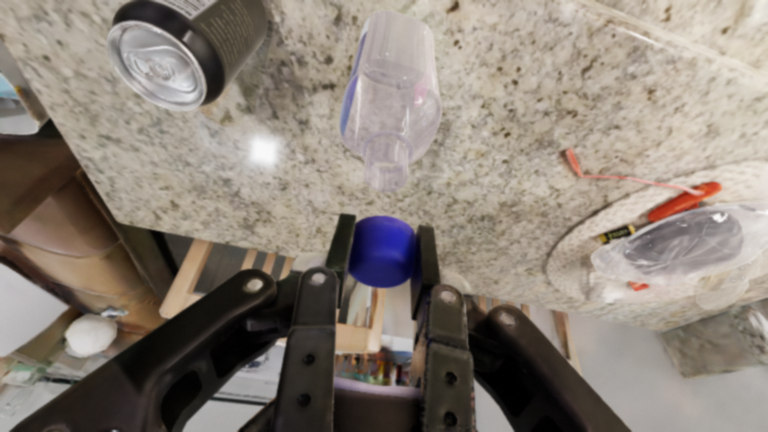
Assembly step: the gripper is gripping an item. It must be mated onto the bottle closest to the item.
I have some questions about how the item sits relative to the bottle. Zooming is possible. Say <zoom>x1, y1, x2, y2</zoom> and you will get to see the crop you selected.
<zoom>310, 120, 490, 300</zoom>
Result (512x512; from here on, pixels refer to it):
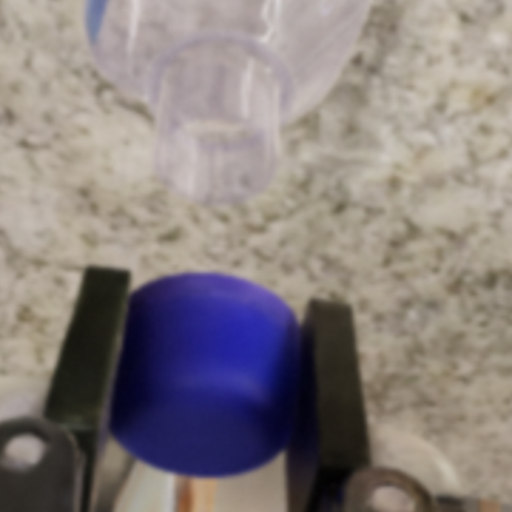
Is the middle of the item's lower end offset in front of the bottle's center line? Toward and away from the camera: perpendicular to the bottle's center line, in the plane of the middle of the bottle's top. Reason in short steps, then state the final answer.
Leading end at (208, 332), bottle at (214, 161)
Gap along the axis ≈ 43.2 mm
Pushed straight on, it lands at (221, 155)
Its miss has a component of 6.4 px toward the viewer
Scale that way ≈ 3.78 px/mm
Offset = 6.4 / 3.78 = 1.7 mm
Answer: yes
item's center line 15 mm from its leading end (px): (200, 410)
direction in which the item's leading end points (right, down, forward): [0.08, -0.75, 0.65]
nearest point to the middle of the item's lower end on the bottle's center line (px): (200, 337)
